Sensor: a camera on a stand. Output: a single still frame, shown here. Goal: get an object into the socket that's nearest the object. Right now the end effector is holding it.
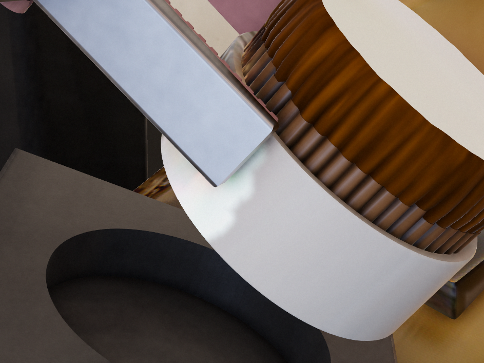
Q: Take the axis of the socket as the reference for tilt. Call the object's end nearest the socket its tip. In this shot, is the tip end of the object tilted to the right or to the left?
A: It's tilted to the left.
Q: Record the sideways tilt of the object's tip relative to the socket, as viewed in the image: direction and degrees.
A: Left, 17°
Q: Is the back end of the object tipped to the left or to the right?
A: right
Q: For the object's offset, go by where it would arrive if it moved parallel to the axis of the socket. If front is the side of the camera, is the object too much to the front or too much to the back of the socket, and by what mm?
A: Too much to the front, 3.6 mm.
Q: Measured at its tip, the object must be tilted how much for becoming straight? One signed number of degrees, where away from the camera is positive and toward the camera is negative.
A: -4°
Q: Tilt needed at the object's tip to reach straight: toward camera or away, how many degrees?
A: Toward, 4°
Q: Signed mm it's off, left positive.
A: -13.3 mm
